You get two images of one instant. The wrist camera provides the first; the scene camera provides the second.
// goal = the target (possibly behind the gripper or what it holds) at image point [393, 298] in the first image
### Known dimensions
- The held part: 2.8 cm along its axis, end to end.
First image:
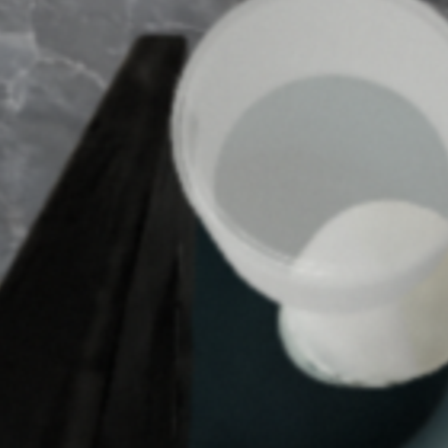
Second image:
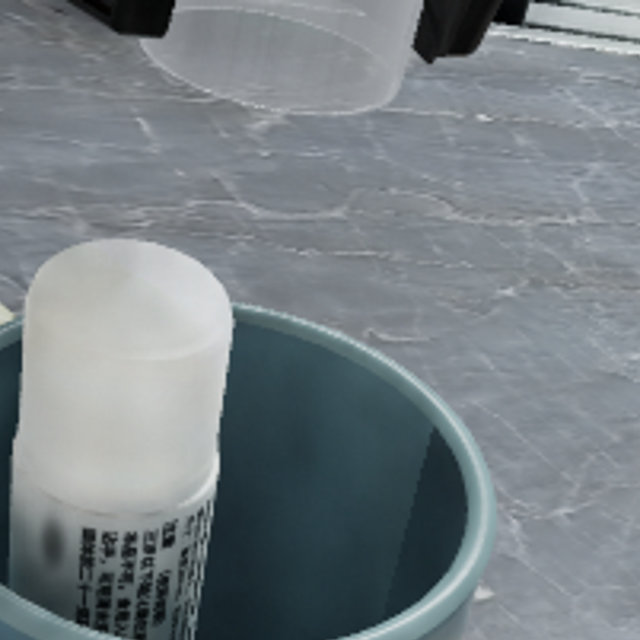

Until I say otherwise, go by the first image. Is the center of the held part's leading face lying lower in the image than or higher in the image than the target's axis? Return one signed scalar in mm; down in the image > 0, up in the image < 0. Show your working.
Leading end at (334, 188), target at (393, 298)
Gap along the axis ≈ 27.0 mm
Pushed straight on, it lands at (319, 227)
Its miss has a component of 69.1 px up in the image
Scale that way ≈ 7.99 px/mm
Offset = 69.1 / 7.99 = 8.6 mm
Answer: -8.6
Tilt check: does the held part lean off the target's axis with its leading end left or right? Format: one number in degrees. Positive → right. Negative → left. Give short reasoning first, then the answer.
Leading end at (334, 188)
20 mm back along its center line: (334, 144)
If it were straight, that would be at (350, 146)
The difference has a component of 15.8 px left
At about 12.13 px/mm, that's 15.8 / 12.13 = 1.3 mm
Its back end leans asin(1.3 / 20) = 4° that way, so its leading end points right
Answer: +4
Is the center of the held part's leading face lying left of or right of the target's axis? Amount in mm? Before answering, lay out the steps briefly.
Leading end at (334, 188), target at (393, 298)
Gap along the axis ≈ 27.0 mm
Pushed straight on, it lands at (319, 227)
Its miss has a component of 74.9 px left
Scale that way ≈ 8.29 px/mm
Offset = 74.9 / 8.29 = 9.0 mm
Answer: left, 9.0 mm
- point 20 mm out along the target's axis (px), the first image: (415, 283)
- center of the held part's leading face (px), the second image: (269, 57)
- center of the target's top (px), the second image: (130, 266)
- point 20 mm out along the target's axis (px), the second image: (146, 92)
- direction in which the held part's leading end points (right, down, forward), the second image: [-0.17, 0.77, 0.62]
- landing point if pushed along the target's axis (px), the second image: (233, 300)
